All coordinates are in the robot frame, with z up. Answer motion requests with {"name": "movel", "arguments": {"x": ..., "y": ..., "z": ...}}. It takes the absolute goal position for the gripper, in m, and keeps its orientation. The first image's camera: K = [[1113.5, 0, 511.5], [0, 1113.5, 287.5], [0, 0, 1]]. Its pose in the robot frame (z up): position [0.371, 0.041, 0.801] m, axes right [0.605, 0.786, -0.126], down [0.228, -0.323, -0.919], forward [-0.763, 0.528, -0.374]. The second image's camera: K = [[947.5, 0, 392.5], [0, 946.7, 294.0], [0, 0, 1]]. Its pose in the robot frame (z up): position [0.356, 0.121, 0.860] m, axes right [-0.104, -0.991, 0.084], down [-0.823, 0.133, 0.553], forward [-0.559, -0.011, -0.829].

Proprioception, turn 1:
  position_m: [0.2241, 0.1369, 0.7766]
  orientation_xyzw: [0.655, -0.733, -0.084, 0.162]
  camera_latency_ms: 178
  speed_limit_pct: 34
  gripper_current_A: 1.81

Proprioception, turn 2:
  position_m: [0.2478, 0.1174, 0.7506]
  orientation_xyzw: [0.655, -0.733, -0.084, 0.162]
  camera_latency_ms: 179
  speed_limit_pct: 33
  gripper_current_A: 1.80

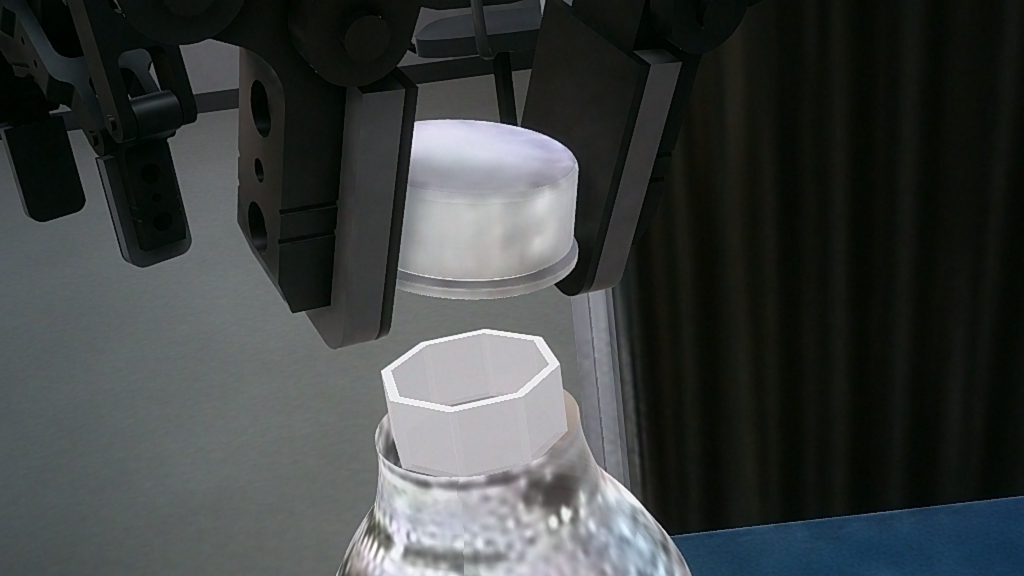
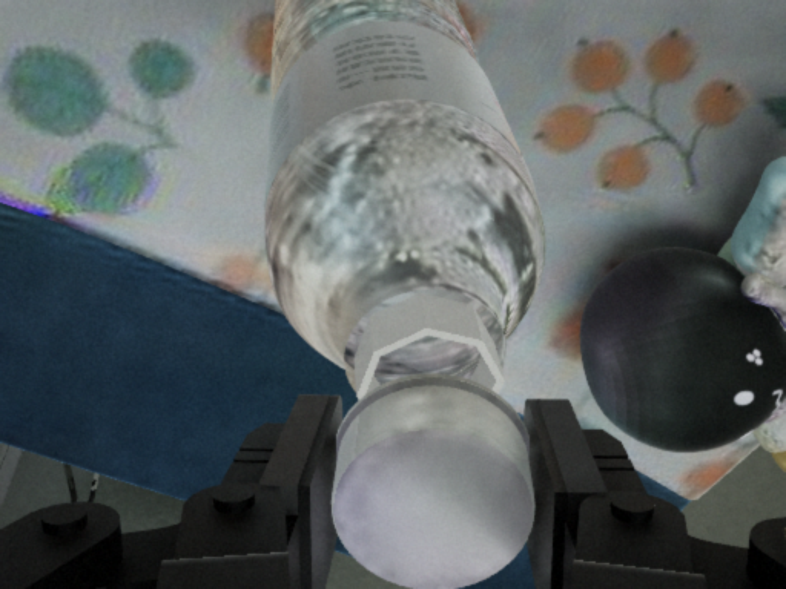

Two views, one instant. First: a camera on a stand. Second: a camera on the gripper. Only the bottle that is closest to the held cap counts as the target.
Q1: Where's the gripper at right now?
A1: [0.2478, 0.1174, 0.7506]
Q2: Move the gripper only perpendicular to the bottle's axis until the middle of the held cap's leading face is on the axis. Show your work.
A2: Now at [0.2478, 0.1174, 0.7506]
Move by [-0.0002, -0.0018, 0.0000]
x: 0.2478 - 0.0002 = 0.2476
y: 0.1174 - 0.0018 = 0.1156
z: 0.7506 + 0.0000 = 0.7506
=> {"name": "movel", "arguments": {"x": 0.2476, "y": 0.1156, "z": 0.7506}}
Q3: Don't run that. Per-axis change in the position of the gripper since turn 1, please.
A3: [0.0237, -0.0195, -0.0260]
